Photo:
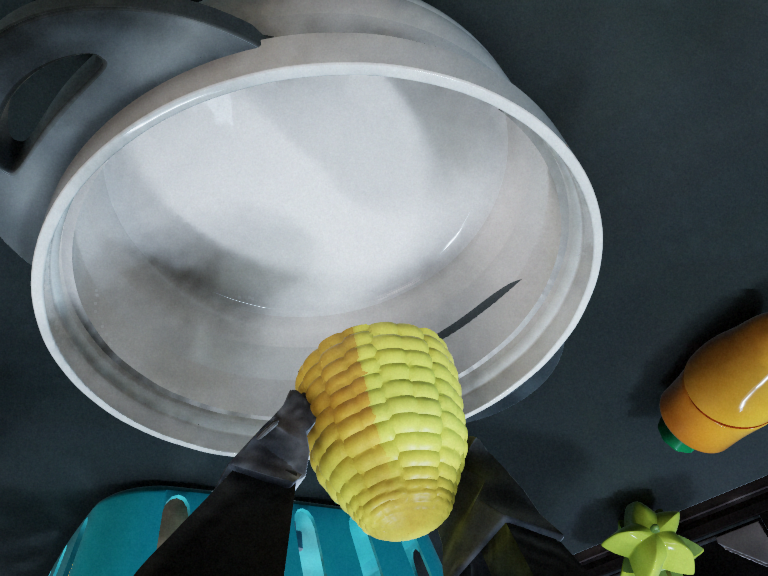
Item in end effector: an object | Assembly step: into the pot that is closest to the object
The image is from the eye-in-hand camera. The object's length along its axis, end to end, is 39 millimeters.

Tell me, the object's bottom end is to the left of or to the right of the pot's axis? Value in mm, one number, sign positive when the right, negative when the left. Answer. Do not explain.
6
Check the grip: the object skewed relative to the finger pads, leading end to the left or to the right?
left
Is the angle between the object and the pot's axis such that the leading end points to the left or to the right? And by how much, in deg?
1° left
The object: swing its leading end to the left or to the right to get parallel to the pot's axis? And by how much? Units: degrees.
1° right
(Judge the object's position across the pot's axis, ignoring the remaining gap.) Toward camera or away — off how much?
18 mm away from the camera.
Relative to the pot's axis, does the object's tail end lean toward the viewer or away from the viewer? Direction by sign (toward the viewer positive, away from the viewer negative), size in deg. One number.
3
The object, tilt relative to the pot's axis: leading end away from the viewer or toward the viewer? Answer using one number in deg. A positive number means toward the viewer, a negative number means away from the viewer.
-3
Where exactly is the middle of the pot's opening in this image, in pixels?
(337, 322)
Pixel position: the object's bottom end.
(373, 371)
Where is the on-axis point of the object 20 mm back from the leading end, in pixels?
(390, 444)
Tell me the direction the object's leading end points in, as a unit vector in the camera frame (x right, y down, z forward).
[-0.19, -0.68, 0.71]
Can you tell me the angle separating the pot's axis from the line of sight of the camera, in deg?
50
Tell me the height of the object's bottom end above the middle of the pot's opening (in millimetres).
2
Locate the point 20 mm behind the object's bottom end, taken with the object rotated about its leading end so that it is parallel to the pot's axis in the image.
(387, 447)
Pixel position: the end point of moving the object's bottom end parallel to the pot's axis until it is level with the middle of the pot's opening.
(372, 365)
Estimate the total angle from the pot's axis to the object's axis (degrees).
3
